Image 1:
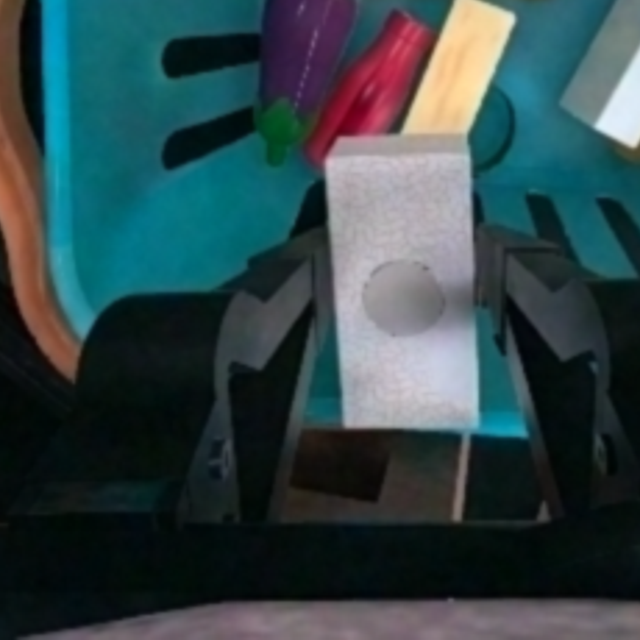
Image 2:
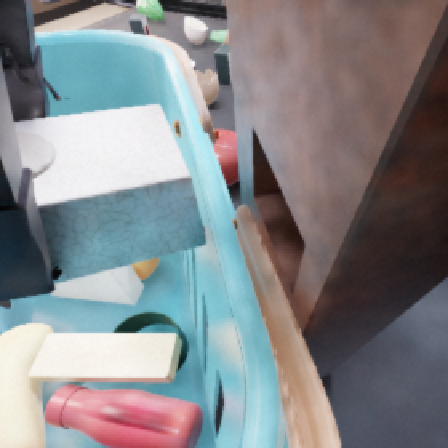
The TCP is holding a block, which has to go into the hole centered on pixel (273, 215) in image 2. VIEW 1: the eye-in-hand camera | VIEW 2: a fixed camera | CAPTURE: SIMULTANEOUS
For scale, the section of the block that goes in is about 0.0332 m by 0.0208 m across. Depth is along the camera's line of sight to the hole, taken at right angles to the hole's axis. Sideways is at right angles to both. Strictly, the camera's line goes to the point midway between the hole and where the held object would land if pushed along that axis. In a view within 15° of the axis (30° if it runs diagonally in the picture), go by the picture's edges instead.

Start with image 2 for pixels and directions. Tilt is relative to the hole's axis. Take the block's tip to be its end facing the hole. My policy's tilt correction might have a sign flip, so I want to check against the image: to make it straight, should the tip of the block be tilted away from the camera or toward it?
The tip should be tilted toward the camera.
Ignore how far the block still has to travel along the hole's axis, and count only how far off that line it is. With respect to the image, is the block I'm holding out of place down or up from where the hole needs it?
up
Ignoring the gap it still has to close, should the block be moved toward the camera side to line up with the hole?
Yes
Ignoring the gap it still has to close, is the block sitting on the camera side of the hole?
No
